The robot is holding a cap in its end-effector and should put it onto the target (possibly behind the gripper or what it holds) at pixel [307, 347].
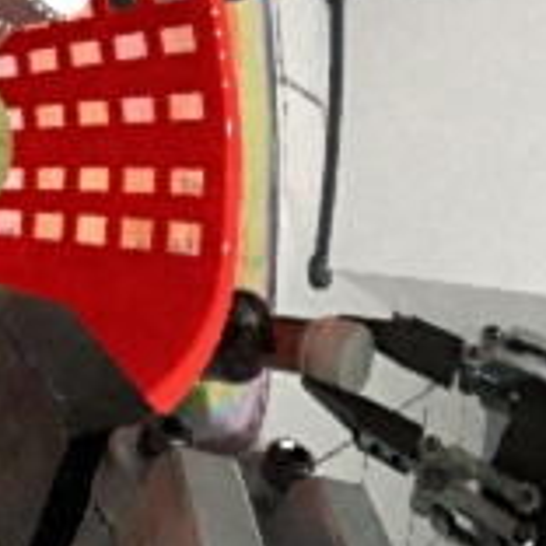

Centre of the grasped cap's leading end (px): [317, 352]
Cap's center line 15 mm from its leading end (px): [345, 360]
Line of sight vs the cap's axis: 59.4°
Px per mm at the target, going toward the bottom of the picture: 2.4
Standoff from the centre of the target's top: 6 mm
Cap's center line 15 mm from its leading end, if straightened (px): [348, 357]
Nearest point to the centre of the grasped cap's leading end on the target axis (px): [319, 349]
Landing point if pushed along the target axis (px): [306, 351]
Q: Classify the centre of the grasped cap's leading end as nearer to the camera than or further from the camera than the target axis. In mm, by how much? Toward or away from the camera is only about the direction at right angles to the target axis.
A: Unclear from this view: somewhere between 11 mm nearer and 7 mm further. I'd look again from closer, or from another side.
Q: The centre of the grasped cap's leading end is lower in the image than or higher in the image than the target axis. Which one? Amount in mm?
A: 2 mm lower
